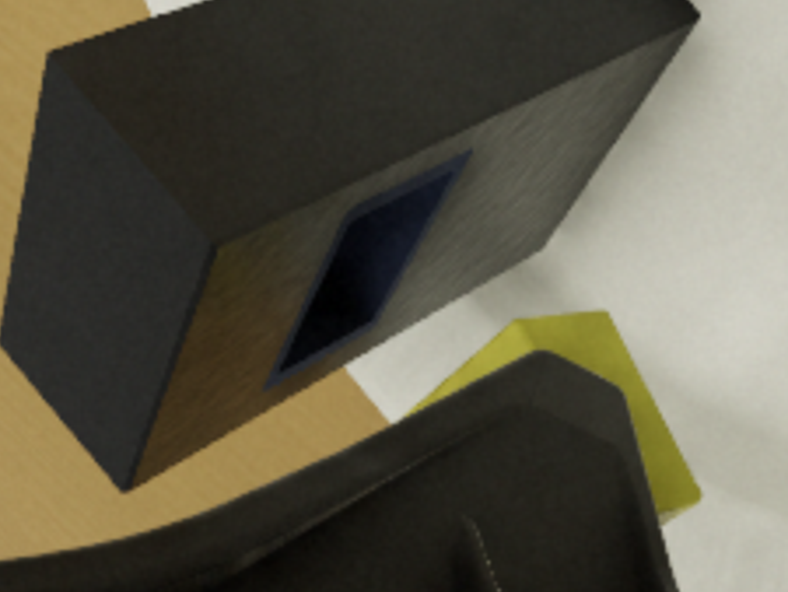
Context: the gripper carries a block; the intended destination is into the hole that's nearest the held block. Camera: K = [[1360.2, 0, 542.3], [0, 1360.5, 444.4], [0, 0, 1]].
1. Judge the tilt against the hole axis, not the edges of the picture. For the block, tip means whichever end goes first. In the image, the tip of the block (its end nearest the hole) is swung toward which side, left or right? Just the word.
right
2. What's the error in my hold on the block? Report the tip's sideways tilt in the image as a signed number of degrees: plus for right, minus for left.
15°
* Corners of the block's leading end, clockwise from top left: [360, 450], [514, 315], [608, 306], [454, 432]
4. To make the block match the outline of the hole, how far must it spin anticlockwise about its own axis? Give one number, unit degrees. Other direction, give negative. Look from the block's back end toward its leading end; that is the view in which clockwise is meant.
13
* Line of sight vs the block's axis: 74°
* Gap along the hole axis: 19 mm
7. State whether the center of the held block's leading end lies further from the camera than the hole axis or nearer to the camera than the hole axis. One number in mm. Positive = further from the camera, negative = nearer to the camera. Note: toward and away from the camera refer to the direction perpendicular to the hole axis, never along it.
-2
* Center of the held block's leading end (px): [481, 379]
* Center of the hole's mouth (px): [362, 276]
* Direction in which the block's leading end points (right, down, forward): [-0.43, -0.87, 0.22]
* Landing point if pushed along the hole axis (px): [375, 259]
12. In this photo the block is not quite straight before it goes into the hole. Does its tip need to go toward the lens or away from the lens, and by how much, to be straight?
Toward the lens, 6°
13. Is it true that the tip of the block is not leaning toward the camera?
Yes
